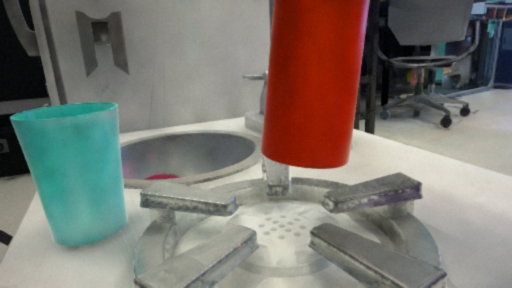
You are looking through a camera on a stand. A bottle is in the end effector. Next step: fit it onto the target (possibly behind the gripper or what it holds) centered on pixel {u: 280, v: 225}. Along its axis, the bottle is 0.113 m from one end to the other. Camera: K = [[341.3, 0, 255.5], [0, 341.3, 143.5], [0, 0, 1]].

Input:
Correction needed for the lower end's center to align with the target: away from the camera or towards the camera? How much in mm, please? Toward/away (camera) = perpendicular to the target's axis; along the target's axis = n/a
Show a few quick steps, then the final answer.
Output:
Lower end at [303, 156], target at [280, 225]
Gap along the axis ≈ 35.5 mm
Pushed straight on, it lands at [305, 234]
Its miss has a component of 8.3 px towards the camera
Scale that way ≈ 1.16 px/mm
Offset = 8.3 / 1.16 = 7.2 mm
Final answer: 7.2 mm away
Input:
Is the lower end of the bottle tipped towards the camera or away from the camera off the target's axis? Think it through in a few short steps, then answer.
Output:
If it were straight, the bottle would be seen about 72° from end-on
It's seen about 76° from end-on
Its back end leans 76 - 72 = 4° away from the camera, so its lower end points towards the camera
Final answer: Towards
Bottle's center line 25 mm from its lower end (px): [310, 95]
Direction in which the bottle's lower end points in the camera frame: [-0.08, 0.97, 0.22]
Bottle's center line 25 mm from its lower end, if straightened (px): [303, 95]
